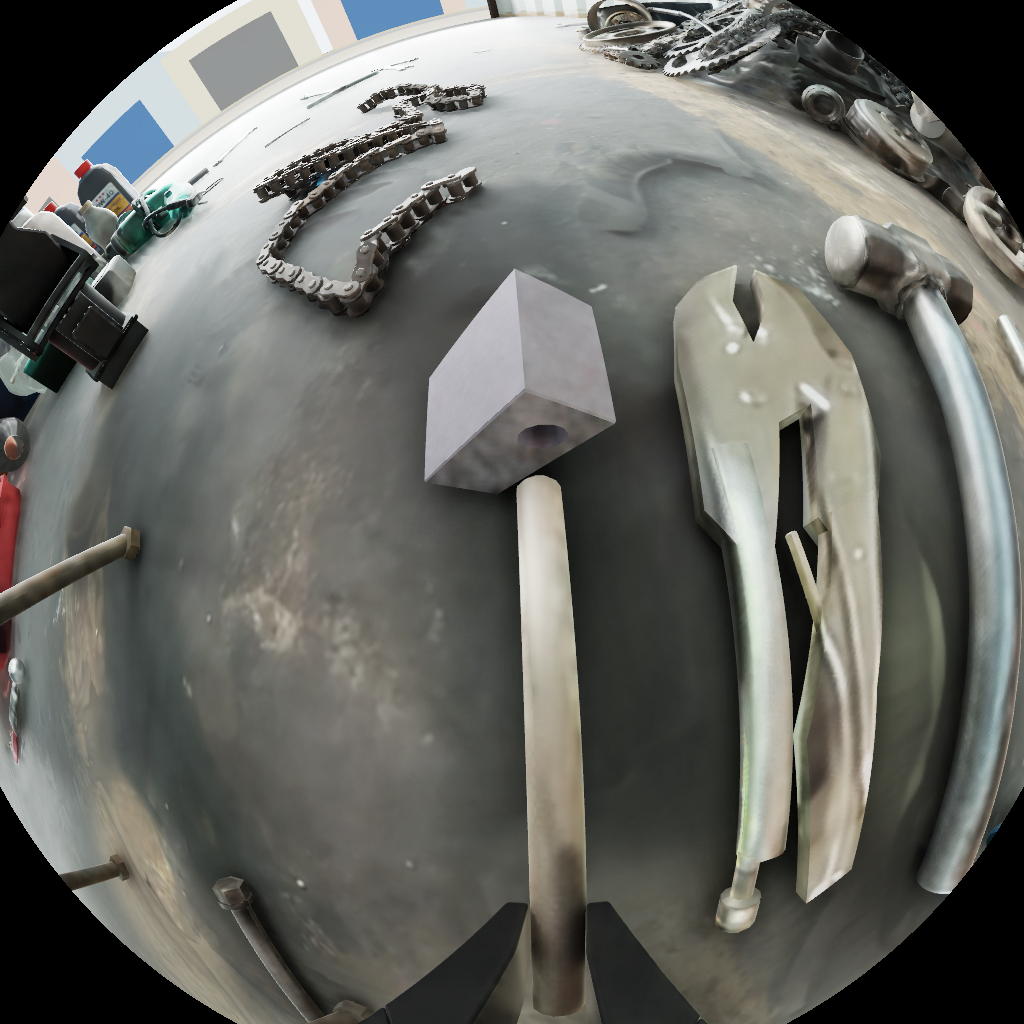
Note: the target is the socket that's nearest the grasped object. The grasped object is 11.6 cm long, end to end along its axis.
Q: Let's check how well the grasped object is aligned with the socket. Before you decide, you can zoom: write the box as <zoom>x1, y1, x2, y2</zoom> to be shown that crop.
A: <zoom>420, 370, 750, 700</zoom>
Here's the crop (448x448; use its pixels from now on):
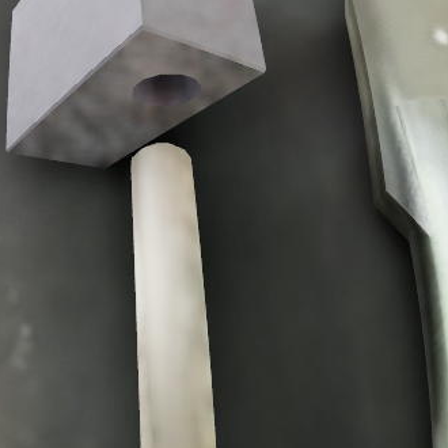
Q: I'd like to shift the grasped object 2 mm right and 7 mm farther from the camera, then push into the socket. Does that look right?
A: No. That move goes the wrong way. Swing the grasped object's tail end 13° farther from the camera, pivoting on its leading end. Move the grasped object 2 mm right and 7 mm closer to the camera. Then slide it straight in.
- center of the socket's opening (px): (166, 91)
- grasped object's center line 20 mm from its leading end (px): (167, 267)
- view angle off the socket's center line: 62°
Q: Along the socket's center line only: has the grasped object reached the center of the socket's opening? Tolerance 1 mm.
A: no
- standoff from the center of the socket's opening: 8 mm
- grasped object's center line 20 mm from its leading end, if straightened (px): (168, 274)
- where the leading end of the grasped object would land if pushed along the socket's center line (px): (156, 111)
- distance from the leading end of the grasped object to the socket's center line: 8 mm
